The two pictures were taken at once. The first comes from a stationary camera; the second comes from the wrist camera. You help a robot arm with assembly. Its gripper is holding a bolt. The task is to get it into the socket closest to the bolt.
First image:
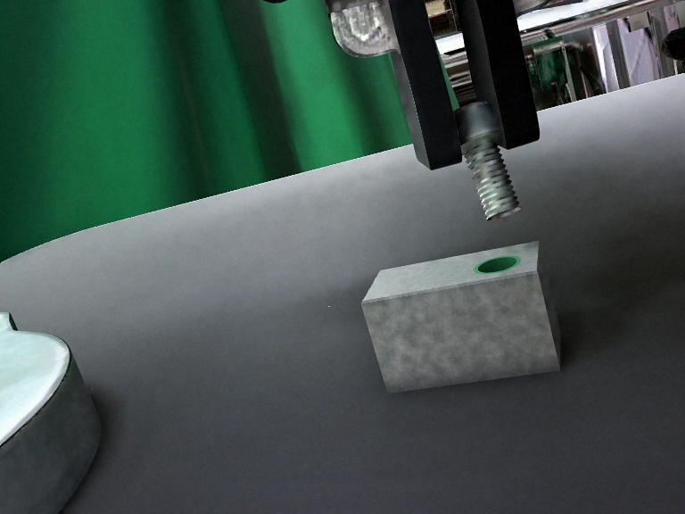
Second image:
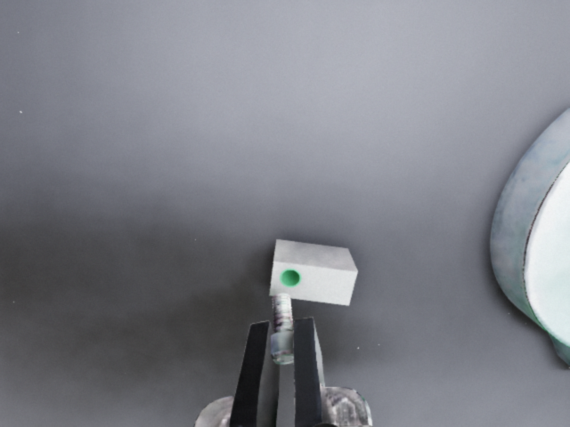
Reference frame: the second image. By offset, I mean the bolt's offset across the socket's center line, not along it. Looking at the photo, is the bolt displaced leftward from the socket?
Yes
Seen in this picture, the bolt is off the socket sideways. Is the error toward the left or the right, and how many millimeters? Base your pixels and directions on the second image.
Toward the left, 4 mm
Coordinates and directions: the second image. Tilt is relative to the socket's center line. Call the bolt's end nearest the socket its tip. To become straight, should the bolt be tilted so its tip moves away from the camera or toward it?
It should be tilted so its tip moves away from the camera.
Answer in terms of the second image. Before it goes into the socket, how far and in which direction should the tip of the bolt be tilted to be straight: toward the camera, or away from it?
24° away from the camera
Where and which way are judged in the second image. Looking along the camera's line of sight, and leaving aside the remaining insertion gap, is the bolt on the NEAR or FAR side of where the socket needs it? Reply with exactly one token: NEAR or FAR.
FAR
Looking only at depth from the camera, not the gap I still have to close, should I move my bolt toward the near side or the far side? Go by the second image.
Toward the near side.
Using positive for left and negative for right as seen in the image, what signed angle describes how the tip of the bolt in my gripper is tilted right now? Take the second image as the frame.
7°
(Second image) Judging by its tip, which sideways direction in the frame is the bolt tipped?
Left
